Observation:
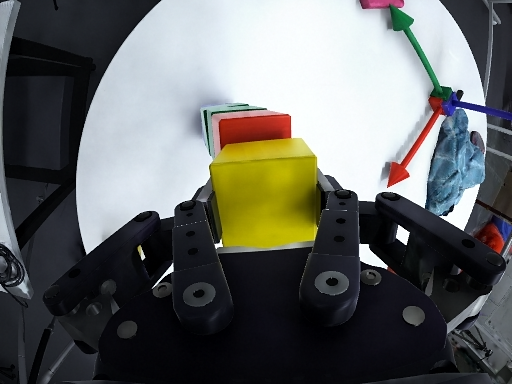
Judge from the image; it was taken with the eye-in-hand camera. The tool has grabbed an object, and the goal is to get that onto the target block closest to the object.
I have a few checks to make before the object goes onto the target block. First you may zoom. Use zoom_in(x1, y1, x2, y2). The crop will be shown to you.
zoom_in(190, 70, 360, 240)
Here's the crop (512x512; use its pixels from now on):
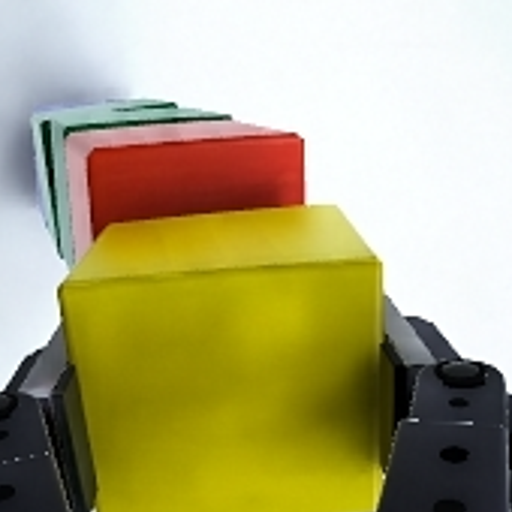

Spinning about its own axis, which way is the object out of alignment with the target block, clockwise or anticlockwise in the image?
It's out anticlockwise.

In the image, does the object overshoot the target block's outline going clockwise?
No.

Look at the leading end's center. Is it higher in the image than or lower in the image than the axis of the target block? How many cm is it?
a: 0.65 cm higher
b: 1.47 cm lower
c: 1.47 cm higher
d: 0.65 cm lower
b

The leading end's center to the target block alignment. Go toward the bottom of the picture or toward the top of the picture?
up

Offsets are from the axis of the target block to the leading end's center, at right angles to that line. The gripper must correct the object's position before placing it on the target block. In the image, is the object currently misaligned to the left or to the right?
To the right

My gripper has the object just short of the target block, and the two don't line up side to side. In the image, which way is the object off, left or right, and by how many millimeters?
Right, 3.3 mm

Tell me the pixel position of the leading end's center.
(231, 322)

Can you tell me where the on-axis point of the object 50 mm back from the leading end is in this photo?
(235, 426)

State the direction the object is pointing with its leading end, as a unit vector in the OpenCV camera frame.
[0.03, -0.38, 0.92]

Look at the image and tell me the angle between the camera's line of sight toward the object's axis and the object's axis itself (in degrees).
19°

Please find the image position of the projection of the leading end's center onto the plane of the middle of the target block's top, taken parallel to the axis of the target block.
(218, 309)
